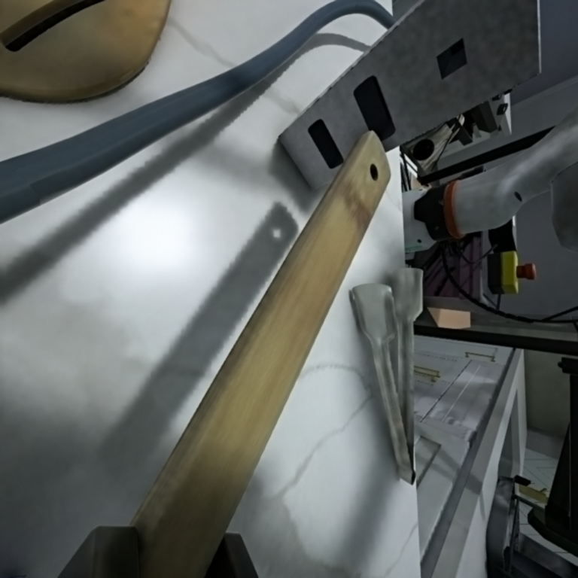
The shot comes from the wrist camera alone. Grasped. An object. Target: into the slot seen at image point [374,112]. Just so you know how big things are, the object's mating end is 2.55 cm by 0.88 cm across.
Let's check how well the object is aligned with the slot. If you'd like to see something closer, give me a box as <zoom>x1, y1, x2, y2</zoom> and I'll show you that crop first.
<zoom>190, 0, 510, 320</zoom>
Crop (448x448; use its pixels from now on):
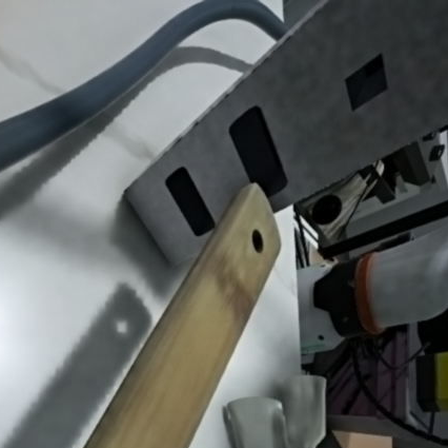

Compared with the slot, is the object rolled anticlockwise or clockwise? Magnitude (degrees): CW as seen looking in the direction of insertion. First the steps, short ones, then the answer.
Across its leading end, its midline runs from x=251, y=190 to x=270, y=237
Matched to the slot, that would run from x=250, y=190 to x=271, y=237
So it's rolled about 2° clockwise
=> clockwise, 2°

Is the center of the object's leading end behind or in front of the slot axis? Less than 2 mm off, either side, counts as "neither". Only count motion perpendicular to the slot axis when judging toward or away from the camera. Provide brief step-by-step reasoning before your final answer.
Leading end at x=261, y=214, slot at x=258, y=157
Gap along the axis ≈ 19.2 mm
Pushed straight in, it lands at x=276, y=188
Its miss has a component of 16.9 px away from the viewer
Scale that way ≈ 3.22 px/mm
Offset = 16.9 / 3.22 = 5.2 mm
=> behind

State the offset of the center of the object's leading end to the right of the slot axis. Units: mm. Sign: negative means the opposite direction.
11.4
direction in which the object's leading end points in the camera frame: [0.45, -0.79, 0.41]
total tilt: 0°
